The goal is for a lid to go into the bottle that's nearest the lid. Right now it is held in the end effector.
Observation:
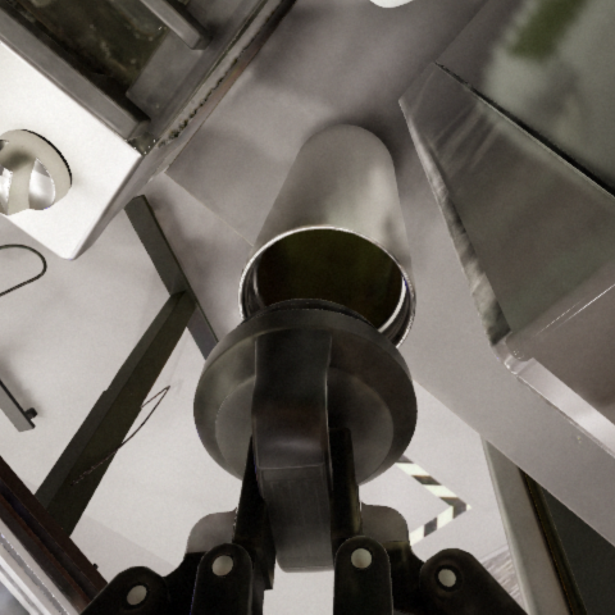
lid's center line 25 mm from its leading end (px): [305, 411]
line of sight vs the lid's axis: 37.4°
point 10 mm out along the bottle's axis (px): [323, 320]
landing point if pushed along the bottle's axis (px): [313, 331]
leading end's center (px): [307, 366]

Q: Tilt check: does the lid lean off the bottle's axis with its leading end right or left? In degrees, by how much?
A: 4.1° left
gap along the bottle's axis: 24.5 mm
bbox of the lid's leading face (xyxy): [228, 296, 387, 426]
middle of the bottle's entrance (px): [325, 307]

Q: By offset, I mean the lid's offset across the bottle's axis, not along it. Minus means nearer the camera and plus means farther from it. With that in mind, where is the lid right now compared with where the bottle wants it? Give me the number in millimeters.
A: +12.7 mm

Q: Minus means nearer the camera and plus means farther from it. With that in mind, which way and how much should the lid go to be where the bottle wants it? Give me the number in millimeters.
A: -12.7 mm
